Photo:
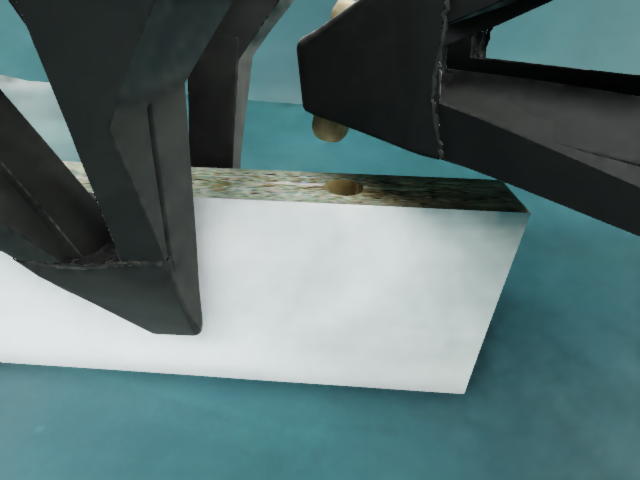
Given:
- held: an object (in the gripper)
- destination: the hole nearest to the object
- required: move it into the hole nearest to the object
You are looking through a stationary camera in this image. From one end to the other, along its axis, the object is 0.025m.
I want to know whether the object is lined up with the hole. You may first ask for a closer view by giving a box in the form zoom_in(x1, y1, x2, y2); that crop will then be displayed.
zoom_in(270, 100, 380, 210)
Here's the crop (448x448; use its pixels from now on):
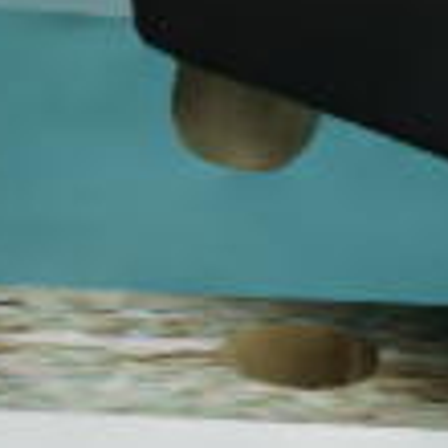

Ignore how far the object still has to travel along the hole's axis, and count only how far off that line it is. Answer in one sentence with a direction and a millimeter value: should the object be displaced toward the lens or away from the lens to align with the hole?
It should be displaced 7.3 mm toward the lens.

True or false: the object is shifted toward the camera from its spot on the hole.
False

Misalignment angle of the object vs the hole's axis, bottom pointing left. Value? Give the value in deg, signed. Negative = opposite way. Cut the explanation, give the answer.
10

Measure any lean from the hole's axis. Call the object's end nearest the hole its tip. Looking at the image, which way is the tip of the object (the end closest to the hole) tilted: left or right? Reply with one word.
left

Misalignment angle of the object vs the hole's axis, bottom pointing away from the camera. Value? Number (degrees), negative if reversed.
6

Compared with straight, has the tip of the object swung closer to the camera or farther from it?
farther

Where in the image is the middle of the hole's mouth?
(299, 355)

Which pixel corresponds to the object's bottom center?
(236, 150)

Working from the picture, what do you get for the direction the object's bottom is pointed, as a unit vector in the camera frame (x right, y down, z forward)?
[-0.18, 0.77, 0.61]

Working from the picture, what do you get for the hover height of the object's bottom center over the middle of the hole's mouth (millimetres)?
8.2

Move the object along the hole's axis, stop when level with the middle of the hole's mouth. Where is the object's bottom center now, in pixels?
(232, 298)
